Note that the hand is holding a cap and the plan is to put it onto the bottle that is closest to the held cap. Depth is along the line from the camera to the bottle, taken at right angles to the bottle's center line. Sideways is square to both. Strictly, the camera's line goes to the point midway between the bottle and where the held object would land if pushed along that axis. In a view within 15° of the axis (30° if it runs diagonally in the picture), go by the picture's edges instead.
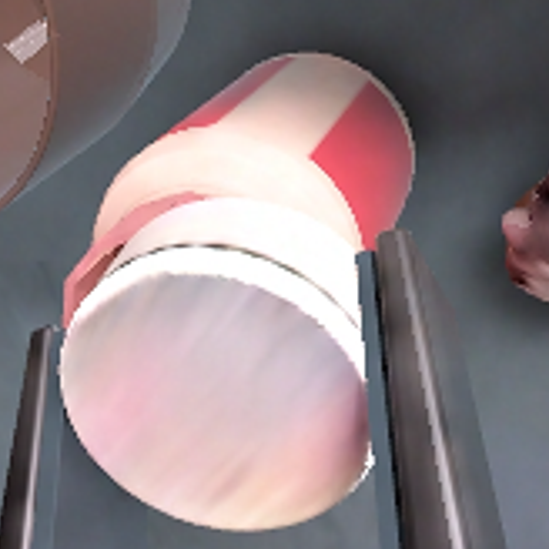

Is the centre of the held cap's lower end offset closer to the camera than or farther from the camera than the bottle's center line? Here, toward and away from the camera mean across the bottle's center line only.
closer

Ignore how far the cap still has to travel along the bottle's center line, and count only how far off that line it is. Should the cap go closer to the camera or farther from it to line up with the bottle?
Farther
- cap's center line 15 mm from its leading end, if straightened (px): (211, 385)
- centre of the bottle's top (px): (168, 338)

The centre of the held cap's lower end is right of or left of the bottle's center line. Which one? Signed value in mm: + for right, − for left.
8.5

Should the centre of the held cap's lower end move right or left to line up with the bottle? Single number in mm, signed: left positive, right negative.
8.5
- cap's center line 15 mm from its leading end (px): (221, 392)
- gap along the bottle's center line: 3.0 mm
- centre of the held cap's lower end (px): (246, 330)

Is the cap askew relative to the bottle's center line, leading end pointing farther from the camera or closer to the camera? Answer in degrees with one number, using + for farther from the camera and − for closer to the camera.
0

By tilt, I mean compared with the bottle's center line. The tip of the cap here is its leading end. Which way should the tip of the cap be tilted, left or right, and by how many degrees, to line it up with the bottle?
Right, 6 degrees

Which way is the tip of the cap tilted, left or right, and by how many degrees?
Left, 6 degrees
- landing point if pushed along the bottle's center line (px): (252, 321)
